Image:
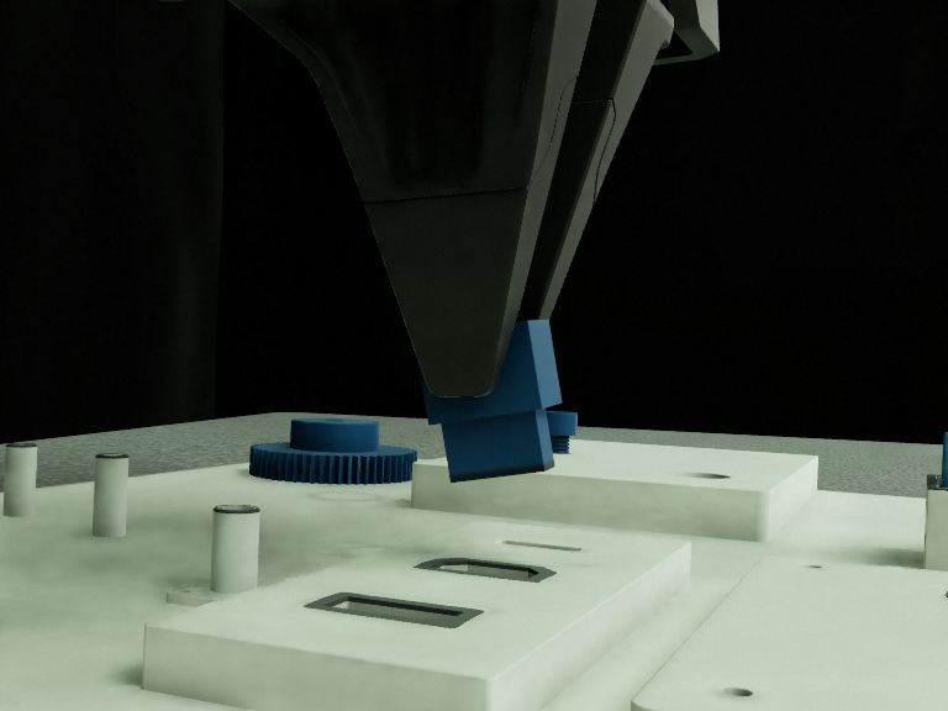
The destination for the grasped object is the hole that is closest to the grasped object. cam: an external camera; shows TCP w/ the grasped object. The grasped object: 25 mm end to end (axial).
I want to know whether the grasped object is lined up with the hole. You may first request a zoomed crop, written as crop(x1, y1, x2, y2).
crop(340, 340, 630, 630)
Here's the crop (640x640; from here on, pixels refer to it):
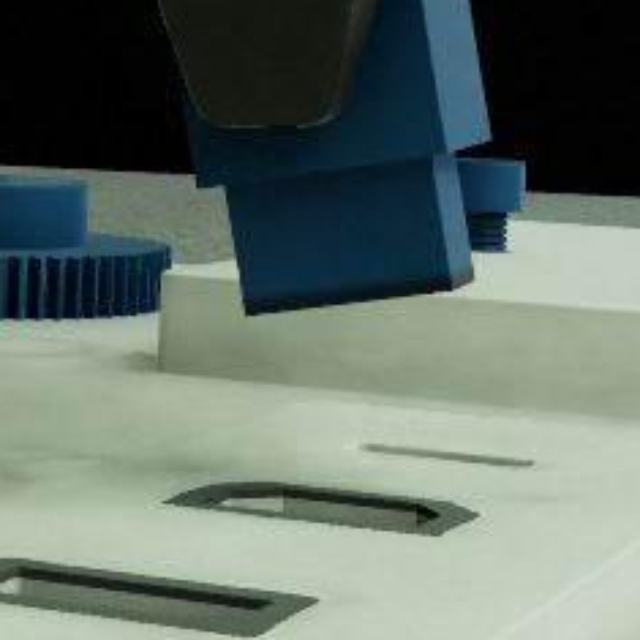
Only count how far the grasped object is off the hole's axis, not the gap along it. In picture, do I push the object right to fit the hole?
No
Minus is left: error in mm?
2.4 mm
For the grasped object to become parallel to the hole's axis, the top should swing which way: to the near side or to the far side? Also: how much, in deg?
0.1° to the near side
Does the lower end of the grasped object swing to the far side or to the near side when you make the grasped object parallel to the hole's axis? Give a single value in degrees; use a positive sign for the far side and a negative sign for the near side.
0.1
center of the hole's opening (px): (328, 505)
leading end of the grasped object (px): (366, 295)
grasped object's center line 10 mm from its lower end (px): (346, 170)
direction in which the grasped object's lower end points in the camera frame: [0.16, 0.99, -0.01]
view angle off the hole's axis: 79.4°
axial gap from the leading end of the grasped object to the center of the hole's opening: 16.7 mm
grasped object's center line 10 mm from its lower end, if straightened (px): (371, 169)
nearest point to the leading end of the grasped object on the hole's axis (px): (336, 293)
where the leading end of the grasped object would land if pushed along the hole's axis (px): (358, 507)
